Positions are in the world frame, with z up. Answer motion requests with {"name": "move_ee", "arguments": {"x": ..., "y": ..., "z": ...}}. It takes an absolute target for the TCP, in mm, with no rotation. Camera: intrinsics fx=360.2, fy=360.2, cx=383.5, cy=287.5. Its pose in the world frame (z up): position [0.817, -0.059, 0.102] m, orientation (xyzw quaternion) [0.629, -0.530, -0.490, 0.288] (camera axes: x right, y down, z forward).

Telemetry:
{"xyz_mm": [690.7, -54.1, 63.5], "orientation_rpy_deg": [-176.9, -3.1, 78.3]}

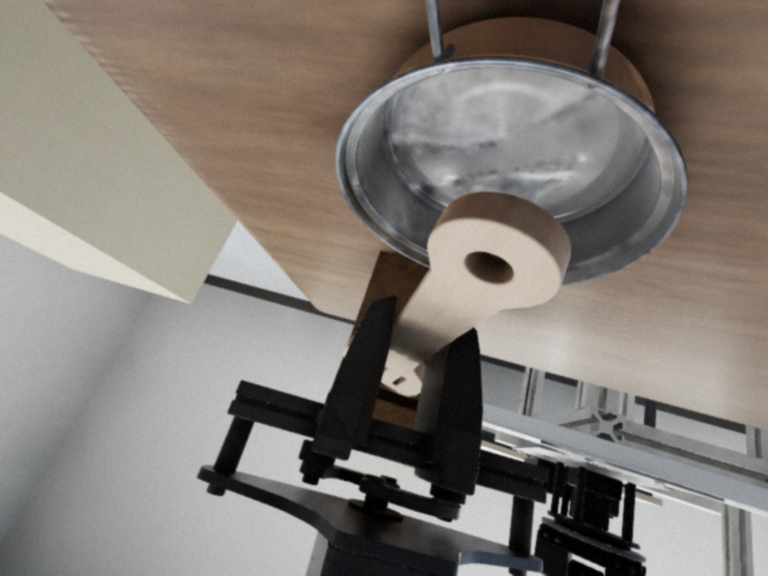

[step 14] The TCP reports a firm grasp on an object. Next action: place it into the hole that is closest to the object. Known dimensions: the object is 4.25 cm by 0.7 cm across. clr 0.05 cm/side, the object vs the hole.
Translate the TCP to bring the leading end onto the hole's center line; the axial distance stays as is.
{"name": "move_ee", "arguments": {"x": 689.2, "y": -63.9, "z": 71.7}}
